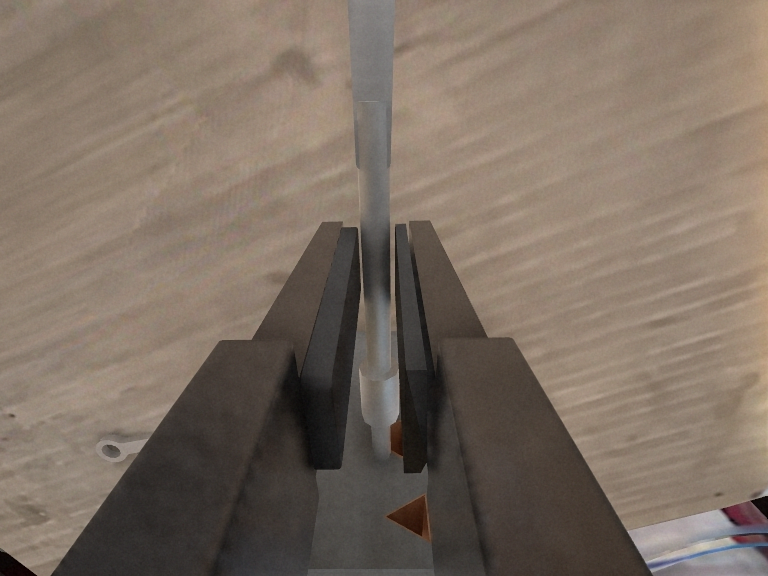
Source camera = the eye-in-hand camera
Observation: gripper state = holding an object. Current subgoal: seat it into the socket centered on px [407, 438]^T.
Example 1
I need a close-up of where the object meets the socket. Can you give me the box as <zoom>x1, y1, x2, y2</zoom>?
<zoom>250, 280, 490, 520</zoom>
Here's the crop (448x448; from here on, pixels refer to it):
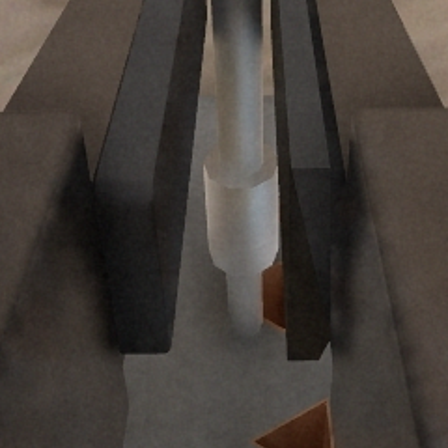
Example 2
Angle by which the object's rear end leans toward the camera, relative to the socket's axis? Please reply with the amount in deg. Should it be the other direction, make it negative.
6
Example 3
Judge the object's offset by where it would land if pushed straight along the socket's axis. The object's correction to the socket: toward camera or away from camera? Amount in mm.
Away from camera, 7 mm.
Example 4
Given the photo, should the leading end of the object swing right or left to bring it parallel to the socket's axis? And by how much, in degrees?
0 deg
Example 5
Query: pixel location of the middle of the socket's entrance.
[294, 295]
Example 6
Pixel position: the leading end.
[245, 322]
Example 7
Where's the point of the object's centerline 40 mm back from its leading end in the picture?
[240, 96]
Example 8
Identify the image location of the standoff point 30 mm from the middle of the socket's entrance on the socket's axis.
[299, 128]
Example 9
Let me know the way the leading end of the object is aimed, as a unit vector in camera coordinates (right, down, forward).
[0.01, 0.87, 0.50]
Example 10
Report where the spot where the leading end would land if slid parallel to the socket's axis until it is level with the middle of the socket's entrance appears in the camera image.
[245, 329]
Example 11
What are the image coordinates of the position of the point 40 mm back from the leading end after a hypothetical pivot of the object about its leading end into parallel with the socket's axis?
[243, 76]
